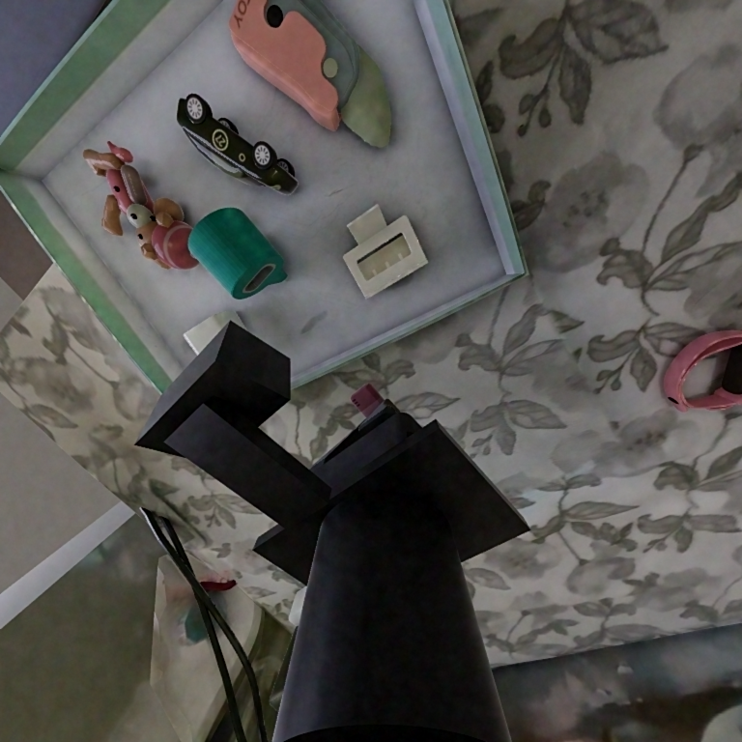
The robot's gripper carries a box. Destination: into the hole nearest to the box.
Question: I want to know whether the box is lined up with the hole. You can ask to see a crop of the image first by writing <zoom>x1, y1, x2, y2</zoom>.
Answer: <zoom>210, 230, 470, 490</zoom>
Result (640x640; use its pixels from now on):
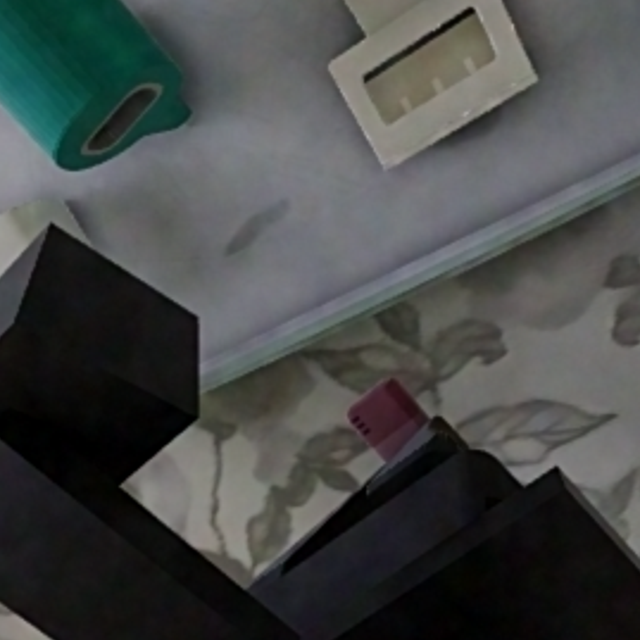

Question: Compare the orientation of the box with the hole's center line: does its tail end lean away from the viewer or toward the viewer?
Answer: Toward

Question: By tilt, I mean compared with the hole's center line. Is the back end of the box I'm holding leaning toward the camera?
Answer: Yes.

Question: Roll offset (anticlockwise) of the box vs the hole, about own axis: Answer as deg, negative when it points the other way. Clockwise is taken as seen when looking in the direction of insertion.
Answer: -1

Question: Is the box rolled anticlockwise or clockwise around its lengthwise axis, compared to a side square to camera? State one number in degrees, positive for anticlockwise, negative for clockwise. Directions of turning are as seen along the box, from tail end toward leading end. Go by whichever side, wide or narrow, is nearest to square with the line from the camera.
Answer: +22

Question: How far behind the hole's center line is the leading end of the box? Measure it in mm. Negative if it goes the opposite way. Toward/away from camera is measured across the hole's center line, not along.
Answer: +11

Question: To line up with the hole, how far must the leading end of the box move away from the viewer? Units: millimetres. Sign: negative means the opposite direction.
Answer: -11

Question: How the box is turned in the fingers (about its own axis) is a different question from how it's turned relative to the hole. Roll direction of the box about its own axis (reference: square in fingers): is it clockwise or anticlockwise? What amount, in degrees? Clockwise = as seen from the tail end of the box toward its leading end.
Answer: Anticlockwise, 1°
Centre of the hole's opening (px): (122, 120)
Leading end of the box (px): (366, 393)
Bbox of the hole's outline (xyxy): [87, 88, 156, 150]
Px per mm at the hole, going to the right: 3.7
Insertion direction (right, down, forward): [-0.65, -0.74, -0.18]
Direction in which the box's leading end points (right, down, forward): [-0.65, -0.75, -0.11]
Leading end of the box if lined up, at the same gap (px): (372, 398)
